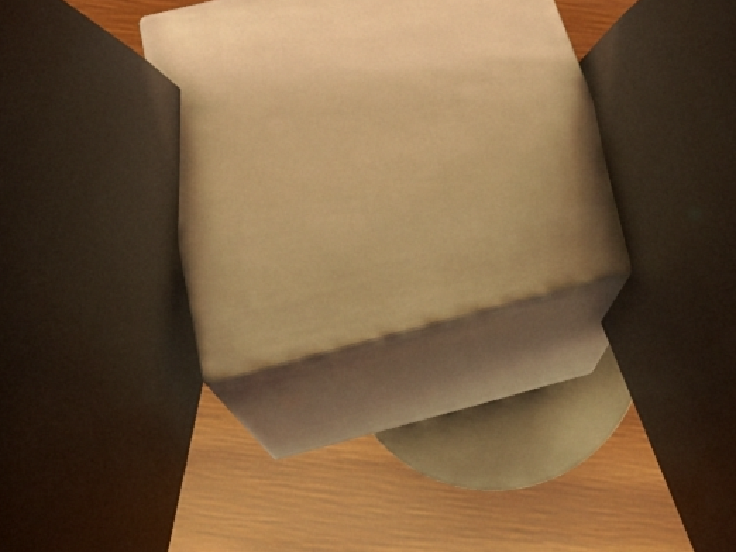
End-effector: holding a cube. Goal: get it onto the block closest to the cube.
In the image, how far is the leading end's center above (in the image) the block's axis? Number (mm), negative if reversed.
5.8
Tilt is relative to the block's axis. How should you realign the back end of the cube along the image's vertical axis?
Tilt it down
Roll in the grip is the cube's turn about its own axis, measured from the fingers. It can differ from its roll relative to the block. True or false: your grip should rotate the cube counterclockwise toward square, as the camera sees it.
False
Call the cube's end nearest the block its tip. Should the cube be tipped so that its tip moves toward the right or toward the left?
Its tip should move toward the left.
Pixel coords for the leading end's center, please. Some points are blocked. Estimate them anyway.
[396, 272]
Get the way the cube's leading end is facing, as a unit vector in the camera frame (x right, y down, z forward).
[0.02, 0.40, 0.91]
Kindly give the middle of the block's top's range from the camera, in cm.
9.8 cm
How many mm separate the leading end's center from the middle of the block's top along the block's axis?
Unclear when looking along the axis: probably 0 to 7 mm. A look from the side would help.
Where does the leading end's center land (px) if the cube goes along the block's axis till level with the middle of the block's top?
[396, 274]
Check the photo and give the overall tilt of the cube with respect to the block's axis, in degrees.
18
